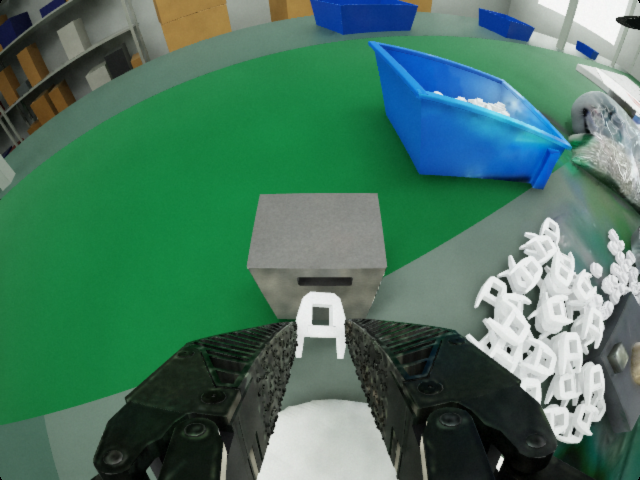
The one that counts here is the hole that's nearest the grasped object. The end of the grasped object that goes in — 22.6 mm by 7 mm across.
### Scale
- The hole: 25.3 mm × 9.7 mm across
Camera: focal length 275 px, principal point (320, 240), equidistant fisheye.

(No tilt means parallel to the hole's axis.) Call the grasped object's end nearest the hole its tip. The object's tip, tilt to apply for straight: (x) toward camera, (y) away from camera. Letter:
y
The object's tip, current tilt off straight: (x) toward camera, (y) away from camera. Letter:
x
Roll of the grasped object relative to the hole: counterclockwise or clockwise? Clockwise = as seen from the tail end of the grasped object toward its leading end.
Clockwise
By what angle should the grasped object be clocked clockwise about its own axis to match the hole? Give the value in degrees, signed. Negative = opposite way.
-15
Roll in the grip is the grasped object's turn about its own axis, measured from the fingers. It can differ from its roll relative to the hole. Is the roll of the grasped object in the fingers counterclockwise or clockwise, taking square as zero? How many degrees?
14° clockwise
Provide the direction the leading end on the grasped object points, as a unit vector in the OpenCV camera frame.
[0.01, -0.90, 0.43]
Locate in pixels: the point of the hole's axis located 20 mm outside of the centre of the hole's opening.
(324, 323)
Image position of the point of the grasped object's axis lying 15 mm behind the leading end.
(320, 325)
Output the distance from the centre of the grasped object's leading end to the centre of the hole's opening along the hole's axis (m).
0.0045
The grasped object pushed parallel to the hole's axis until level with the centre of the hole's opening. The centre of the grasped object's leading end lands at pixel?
(321, 284)
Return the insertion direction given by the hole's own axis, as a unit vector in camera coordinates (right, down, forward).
[0.02, -0.84, 0.54]
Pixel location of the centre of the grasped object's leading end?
(321, 293)
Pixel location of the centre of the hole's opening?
(324, 281)
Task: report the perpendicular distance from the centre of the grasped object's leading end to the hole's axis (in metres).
0.0041
